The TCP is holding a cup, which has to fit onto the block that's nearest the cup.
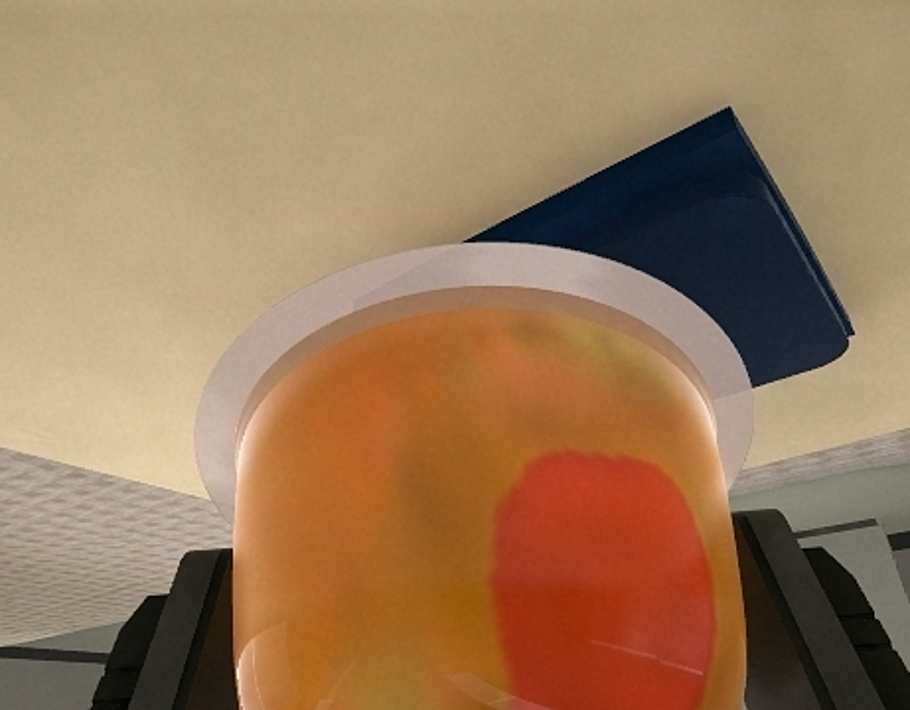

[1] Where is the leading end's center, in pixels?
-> [474, 477]

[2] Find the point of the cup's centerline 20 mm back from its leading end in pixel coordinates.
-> [481, 590]

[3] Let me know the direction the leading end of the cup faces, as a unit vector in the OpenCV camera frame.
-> [-0.05, -0.68, 0.73]

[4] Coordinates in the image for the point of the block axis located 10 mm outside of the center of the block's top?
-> [654, 401]

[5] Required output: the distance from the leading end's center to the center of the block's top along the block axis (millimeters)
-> 20

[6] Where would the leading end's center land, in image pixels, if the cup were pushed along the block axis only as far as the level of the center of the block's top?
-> [468, 369]

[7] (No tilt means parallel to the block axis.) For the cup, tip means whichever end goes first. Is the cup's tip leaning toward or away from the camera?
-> It's leaning away from the camera.

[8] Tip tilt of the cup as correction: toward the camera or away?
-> As correction, the tip should be tilted 18° toward the camera.

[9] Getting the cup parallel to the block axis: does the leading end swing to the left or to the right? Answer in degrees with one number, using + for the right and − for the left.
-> 3

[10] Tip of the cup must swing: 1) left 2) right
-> 2
